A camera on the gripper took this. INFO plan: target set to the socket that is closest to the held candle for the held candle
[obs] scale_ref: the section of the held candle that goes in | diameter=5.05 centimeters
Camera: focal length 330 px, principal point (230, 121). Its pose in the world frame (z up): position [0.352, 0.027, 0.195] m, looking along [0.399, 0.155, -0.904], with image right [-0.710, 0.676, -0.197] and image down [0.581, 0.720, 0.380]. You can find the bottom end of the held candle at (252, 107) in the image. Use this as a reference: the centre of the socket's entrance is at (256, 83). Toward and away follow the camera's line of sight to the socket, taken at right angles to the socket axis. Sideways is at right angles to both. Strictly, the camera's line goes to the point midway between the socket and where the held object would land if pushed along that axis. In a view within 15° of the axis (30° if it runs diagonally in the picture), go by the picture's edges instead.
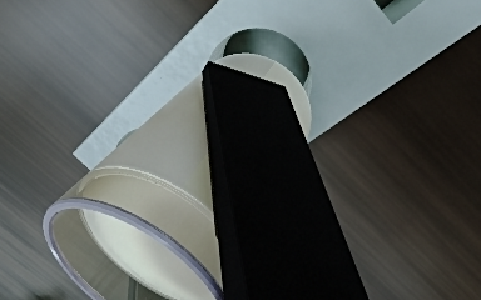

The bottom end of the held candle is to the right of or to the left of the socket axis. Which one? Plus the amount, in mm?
Right, 2.8 mm
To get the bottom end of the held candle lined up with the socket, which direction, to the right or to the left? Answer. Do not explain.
Left
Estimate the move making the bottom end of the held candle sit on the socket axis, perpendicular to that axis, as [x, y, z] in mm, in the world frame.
[-2.1, -4.1, 0.0]
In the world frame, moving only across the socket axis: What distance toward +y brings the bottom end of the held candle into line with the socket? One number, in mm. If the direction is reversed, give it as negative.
-4.1
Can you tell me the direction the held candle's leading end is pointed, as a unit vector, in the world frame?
[-0.27, 0.01, -0.96]
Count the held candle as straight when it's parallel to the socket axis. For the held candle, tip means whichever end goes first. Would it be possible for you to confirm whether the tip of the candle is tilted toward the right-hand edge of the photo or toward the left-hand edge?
It is tilted toward the right-hand edge.
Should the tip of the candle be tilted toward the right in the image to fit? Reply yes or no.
no
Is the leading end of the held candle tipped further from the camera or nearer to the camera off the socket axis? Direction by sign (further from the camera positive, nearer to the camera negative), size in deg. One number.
-14
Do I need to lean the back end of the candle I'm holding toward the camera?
Yes.
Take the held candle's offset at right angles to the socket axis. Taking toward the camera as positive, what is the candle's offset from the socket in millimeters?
-3.7 mm
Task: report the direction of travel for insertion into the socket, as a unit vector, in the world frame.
[0.00, 0.00, -1.00]
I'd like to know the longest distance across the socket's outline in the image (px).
107 px
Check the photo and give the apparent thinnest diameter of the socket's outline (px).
103 px
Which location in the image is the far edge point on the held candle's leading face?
(237, 147)
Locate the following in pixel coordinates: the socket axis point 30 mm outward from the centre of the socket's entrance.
(247, 103)
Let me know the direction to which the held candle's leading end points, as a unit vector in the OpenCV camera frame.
[0.39, -0.52, 0.76]
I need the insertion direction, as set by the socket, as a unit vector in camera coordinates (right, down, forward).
[0.20, -0.38, 0.90]
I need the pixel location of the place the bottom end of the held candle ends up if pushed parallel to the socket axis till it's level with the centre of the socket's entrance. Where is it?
(259, 92)
